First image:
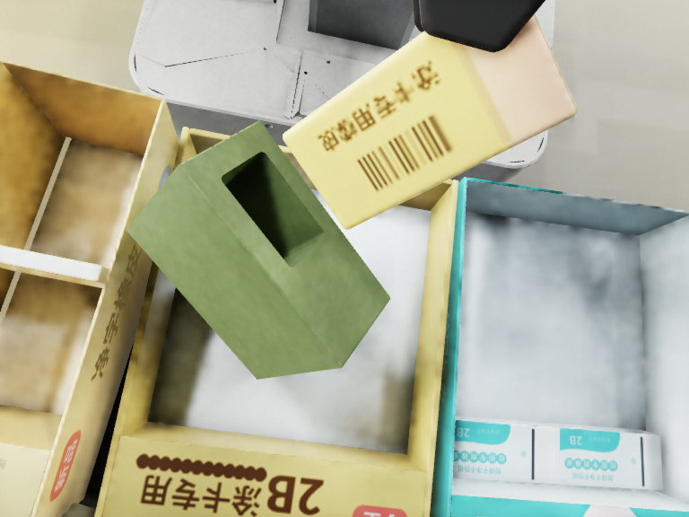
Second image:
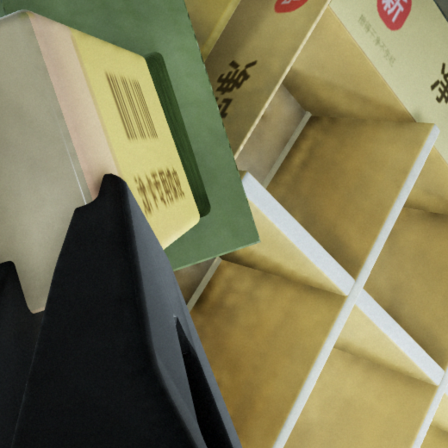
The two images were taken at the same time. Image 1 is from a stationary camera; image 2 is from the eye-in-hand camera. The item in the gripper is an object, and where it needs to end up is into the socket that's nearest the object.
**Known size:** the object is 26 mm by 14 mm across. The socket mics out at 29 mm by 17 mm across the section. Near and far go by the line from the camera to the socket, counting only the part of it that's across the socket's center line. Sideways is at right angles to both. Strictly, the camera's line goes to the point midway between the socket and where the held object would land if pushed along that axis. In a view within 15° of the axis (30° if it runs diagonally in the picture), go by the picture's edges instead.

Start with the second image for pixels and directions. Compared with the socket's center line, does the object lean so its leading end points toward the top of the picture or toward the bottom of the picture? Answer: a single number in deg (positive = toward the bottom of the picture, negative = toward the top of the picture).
-1
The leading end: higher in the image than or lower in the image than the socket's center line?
Lower
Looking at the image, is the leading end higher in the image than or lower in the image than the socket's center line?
Lower
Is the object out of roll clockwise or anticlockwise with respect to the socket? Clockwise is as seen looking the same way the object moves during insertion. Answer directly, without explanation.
Anticlockwise
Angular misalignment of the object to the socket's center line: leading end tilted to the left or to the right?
Right
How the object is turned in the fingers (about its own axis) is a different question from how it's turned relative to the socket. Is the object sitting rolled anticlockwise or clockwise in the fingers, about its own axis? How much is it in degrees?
2° anticlockwise
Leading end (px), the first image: (323, 176)
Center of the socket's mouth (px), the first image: (277, 208)
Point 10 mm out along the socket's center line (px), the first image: (297, 194)
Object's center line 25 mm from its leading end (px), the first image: (413, 121)
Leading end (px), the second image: (129, 152)
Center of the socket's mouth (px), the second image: (138, 147)
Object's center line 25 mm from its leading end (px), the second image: (84, 158)
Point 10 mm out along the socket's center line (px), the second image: (143, 147)
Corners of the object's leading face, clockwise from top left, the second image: (57, 86), (144, 52), (203, 221), (114, 251)
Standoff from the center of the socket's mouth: 18 mm
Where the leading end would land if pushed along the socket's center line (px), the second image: (123, 151)
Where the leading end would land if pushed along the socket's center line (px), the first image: (283, 203)
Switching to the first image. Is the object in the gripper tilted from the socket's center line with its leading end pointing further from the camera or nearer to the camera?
Nearer
